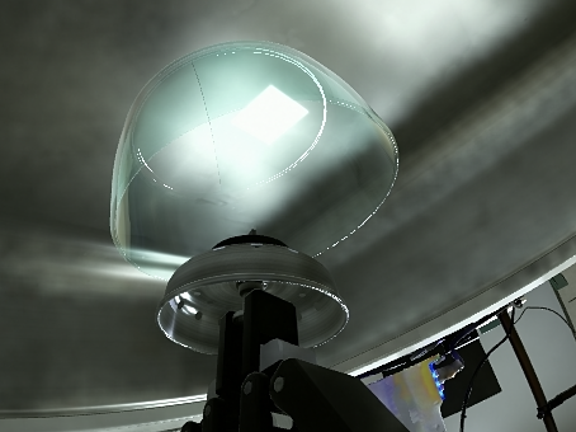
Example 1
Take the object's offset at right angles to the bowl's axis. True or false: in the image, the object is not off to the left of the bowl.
False
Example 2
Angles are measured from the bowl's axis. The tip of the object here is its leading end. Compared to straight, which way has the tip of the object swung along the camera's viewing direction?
Away from the camera
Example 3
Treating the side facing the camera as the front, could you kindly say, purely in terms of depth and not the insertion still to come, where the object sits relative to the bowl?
In front of it
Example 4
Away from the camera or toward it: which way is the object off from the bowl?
toward
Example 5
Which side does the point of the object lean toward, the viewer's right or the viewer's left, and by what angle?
The viewer's right, 13°
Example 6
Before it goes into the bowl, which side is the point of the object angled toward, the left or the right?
It's angled toward the right.
